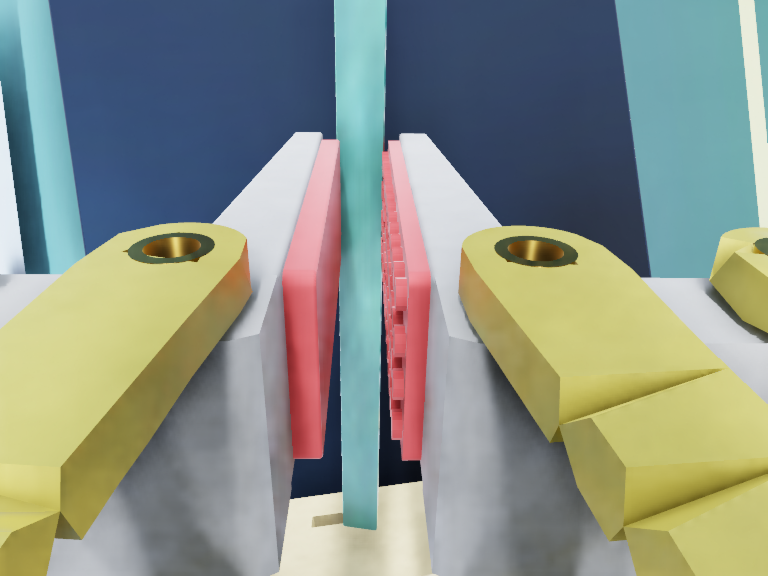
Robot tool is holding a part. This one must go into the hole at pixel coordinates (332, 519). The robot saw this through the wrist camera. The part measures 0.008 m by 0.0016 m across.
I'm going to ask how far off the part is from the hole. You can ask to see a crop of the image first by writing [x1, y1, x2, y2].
[280, 396, 460, 576]
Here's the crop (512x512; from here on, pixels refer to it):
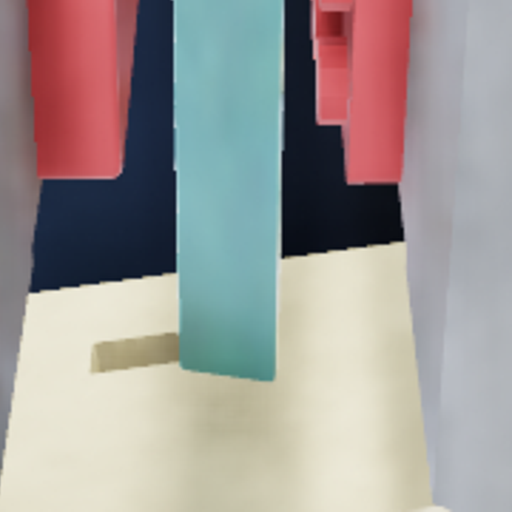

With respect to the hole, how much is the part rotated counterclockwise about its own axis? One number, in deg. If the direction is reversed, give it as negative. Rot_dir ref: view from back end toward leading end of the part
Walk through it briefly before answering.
Across its leading end, its midline runs from (181, 363) to (276, 376)
Matched to the hole, that would run from (179, 371) to (277, 368)
So it's rolled about 12° clockwise
Answer: -12

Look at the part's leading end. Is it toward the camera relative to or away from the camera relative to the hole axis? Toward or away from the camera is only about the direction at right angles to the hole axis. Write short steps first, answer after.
Leading end at (228, 369), hole at (149, 350)
Gap along the axis ≈ 5.0 mm
Pushed straight in, it lands at (237, 418)
Its miss has a component of 86.5 px toward the camera
Scale that way ≈ 8.01 px/mm
Offset = 86.5 / 8.01 = 10.8 mm
Answer: toward

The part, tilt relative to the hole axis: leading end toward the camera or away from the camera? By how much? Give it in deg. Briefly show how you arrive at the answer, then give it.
Leading end at (228, 369)
30 mm back along its center line: (228, 77)
If it were straight, that would be at (173, 53)
The difference has a component of 28.8 px toward the camera
At about 6.89 px/mm, that's 28.8 / 6.89 = 4.2 mm
Its back end leans asin(4.2 / 30) = 8° that way, so its leading end points away from the camera
Answer: away, 8 deg

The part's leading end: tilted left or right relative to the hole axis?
left

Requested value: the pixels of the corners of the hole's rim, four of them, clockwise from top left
(92, 343), (207, 327), (207, 358), (89, 374)

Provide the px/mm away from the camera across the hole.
7.5

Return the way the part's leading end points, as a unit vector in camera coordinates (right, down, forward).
[-0.02, 0.90, 0.44]

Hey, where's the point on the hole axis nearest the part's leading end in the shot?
(140, 304)
